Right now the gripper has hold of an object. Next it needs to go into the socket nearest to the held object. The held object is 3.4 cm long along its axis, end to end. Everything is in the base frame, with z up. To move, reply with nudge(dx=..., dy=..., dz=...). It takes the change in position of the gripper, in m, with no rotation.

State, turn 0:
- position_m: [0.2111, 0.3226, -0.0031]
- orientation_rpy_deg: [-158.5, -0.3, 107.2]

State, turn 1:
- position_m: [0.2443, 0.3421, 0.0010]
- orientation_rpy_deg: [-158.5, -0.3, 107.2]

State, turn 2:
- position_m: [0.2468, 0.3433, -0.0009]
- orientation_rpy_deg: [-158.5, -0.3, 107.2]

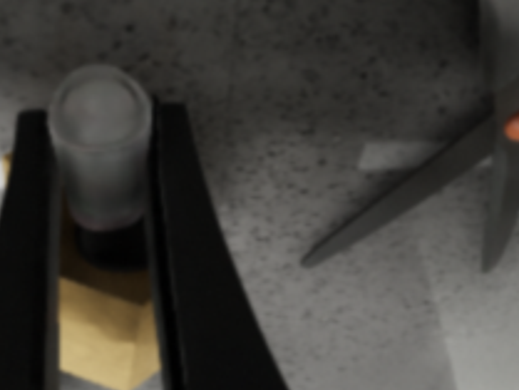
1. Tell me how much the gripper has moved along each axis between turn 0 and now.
[0.0357, 0.0207, 0.0022]
